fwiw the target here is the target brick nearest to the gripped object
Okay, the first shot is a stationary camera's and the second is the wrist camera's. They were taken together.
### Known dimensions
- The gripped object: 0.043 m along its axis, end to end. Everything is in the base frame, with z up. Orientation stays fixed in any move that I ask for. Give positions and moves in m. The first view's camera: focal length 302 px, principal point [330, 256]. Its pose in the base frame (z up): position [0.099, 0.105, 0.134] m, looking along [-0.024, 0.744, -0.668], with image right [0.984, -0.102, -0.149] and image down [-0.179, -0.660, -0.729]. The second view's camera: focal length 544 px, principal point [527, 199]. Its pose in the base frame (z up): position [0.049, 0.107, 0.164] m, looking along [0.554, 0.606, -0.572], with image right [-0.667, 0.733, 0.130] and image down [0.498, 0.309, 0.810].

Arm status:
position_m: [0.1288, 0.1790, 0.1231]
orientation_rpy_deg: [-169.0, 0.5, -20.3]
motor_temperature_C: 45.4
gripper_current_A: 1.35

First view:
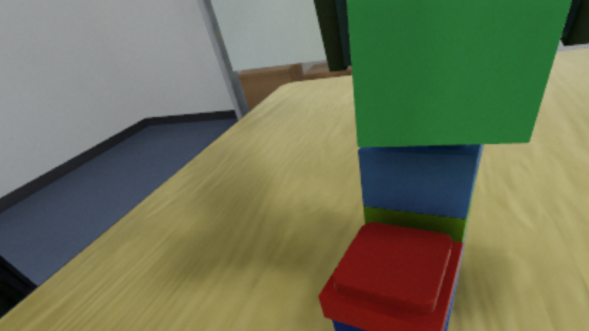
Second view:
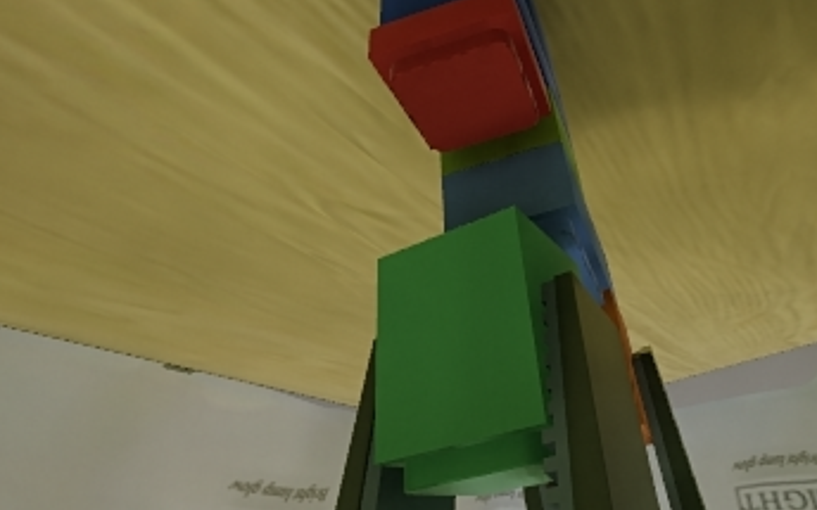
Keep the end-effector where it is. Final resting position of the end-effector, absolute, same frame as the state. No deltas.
[0.1288, 0.1790, 0.1231]
